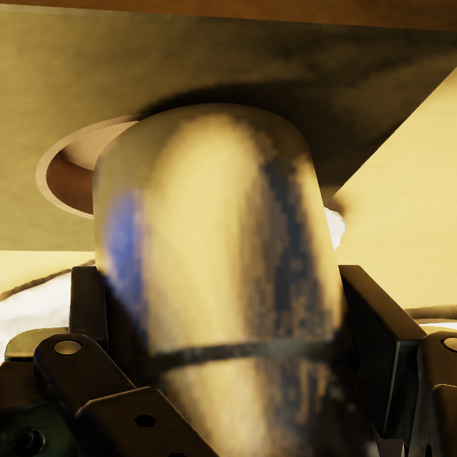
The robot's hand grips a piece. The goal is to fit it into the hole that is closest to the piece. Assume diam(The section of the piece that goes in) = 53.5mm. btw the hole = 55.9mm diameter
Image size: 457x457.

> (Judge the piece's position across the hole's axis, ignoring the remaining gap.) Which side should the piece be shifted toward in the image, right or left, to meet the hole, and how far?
Left, 13 mm
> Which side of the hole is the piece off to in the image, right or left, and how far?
Right, 13 mm
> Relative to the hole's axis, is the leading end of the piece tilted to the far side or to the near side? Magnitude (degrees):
1° to the far side
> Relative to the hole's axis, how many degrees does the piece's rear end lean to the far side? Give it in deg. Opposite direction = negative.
-1
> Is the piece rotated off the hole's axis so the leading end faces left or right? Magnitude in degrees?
1° left
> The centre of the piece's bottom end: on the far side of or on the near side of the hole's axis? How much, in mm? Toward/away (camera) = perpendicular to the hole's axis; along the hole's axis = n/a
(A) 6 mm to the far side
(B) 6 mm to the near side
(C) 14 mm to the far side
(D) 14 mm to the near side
D
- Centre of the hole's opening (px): (149, 175)
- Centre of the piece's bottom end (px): (197, 155)
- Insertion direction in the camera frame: [-0.05, -0.91, 0.42]
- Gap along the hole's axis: 3 mm
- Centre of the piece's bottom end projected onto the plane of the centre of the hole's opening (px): (196, 144)
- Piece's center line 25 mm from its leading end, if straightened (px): (208, 248)
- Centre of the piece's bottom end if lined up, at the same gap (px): (150, 186)
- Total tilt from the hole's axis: 1°
